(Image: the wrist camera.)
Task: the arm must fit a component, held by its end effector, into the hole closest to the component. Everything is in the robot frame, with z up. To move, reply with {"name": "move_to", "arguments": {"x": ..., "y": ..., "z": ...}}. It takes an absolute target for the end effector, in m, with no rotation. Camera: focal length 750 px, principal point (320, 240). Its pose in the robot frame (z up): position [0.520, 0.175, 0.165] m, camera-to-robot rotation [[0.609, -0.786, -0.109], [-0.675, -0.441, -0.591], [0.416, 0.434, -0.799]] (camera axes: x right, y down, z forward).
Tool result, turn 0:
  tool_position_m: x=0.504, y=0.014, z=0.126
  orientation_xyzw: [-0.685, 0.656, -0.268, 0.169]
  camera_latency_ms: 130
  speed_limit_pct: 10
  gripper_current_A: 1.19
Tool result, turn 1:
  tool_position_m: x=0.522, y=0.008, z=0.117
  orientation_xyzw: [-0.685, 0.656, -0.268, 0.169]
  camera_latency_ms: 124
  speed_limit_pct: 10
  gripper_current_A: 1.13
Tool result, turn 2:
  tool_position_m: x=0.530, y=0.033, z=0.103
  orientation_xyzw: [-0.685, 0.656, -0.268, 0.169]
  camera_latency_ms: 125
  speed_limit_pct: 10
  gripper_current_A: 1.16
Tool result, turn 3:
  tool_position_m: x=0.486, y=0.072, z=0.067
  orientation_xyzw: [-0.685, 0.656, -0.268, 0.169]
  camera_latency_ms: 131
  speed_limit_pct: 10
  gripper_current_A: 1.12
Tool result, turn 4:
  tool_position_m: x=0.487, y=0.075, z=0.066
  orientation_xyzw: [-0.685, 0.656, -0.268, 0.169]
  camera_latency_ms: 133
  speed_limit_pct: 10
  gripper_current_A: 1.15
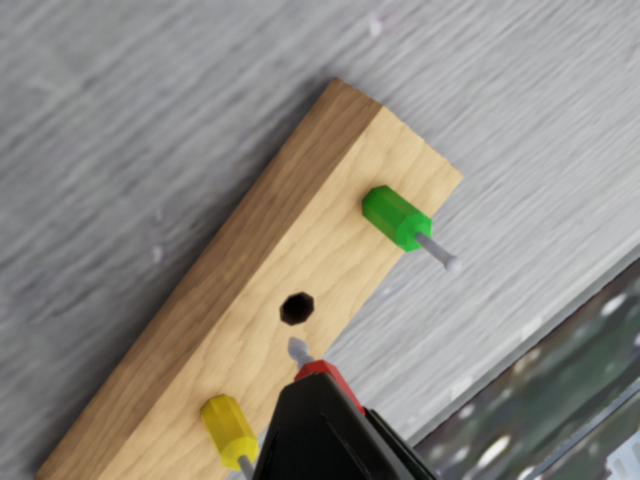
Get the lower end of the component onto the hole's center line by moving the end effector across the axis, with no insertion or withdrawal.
{"name": "move_to", "arguments": {"x": 0.490, "y": 0.069, "z": 0.066}}
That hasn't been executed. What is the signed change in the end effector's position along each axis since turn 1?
x=-0.035, y=0.067, z=-0.051
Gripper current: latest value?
1.15 A
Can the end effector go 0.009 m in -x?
{"name": "move_to", "arguments": {"x": 0.478, "y": 0.075, "z": 0.066}}
